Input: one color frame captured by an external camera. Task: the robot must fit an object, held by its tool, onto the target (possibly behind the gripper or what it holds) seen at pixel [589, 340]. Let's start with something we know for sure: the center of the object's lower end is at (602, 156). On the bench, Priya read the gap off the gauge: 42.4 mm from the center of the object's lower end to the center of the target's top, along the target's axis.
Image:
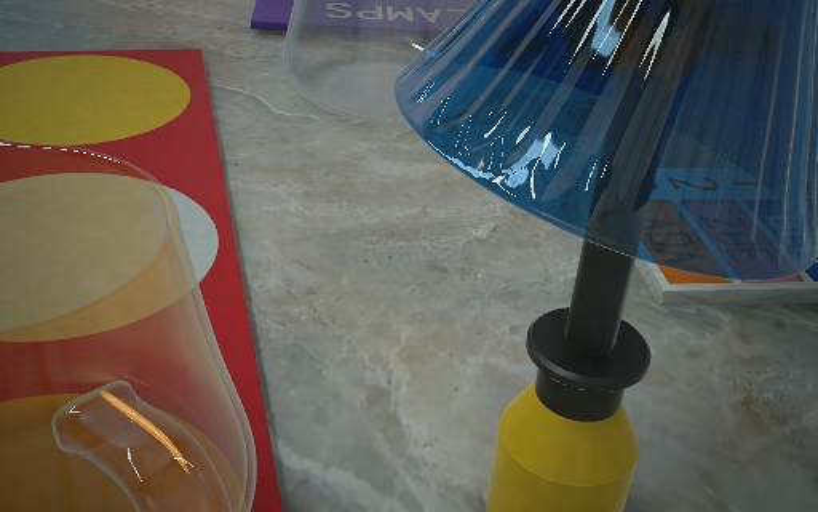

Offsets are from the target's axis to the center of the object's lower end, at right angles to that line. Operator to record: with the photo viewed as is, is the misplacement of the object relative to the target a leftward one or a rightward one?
Leftward
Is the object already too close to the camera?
No
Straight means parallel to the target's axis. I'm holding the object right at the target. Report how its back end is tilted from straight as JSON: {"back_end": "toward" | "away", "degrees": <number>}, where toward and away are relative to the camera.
{"back_end": "away", "degrees": 7}
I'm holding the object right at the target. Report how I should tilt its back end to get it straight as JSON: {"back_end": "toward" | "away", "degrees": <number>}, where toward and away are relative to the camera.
{"back_end": "toward", "degrees": 7}
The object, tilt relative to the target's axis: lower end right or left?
Left
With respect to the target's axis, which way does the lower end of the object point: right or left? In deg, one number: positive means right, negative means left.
-12
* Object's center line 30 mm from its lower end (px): (661, 27)
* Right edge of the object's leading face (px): (813, 242)
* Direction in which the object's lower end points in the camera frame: [-0.31, 0.83, 0.46]
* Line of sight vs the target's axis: 54°
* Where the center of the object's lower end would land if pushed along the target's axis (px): (570, 314)
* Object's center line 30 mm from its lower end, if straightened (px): (629, 22)
